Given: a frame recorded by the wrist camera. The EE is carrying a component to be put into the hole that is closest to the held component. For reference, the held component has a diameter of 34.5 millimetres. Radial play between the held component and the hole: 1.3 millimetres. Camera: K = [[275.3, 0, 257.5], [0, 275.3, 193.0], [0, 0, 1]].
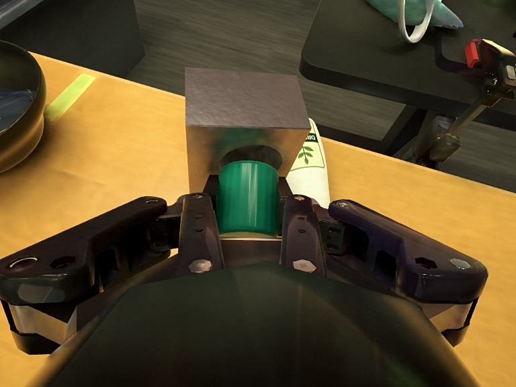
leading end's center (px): (249, 173)
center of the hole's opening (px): (251, 164)
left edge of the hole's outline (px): (219, 169)
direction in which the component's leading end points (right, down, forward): [0.03, -0.92, 0.38]
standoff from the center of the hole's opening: 5.2 mm
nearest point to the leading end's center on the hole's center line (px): (252, 172)
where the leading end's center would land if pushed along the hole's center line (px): (248, 166)

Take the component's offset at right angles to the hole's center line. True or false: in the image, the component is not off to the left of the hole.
False

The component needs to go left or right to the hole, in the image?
Right

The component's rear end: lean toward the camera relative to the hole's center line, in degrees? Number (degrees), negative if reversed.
-5

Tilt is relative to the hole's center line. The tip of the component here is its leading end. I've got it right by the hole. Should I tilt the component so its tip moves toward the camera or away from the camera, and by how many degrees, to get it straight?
Tip away from the camera, 5°

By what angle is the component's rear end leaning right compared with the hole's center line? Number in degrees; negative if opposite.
-9

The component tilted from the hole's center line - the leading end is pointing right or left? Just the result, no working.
right
